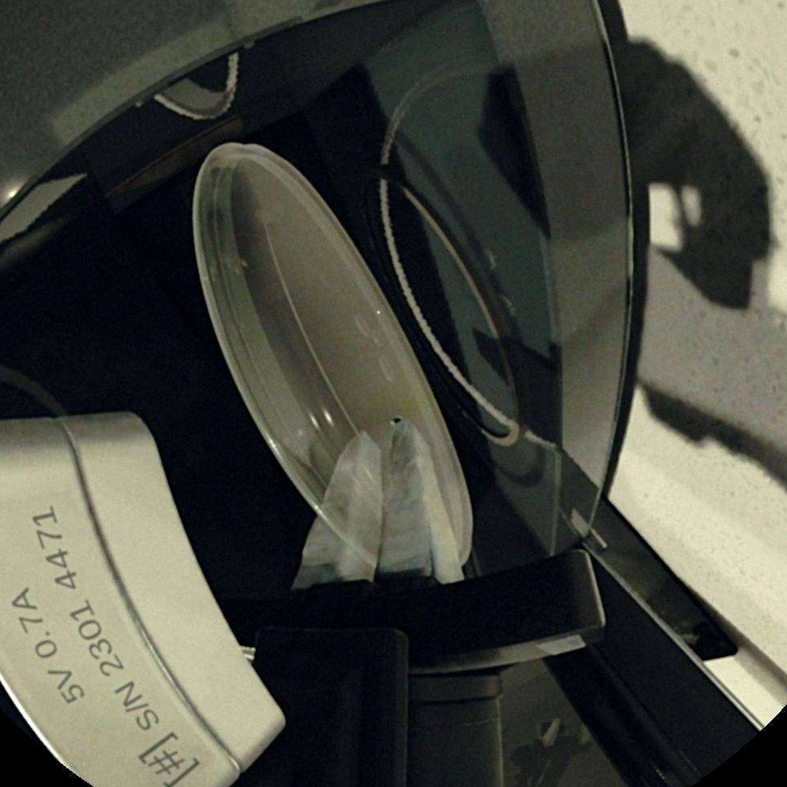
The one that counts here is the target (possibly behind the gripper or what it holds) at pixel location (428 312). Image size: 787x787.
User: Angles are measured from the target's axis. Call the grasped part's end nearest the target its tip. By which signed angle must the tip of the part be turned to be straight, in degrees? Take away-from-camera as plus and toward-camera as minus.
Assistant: +13°

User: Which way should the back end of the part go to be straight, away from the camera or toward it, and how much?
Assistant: Toward the camera, 13 degrees.

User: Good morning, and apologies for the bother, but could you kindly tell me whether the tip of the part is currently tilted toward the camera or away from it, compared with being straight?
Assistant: Toward

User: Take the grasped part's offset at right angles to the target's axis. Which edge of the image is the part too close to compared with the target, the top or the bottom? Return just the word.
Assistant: bottom
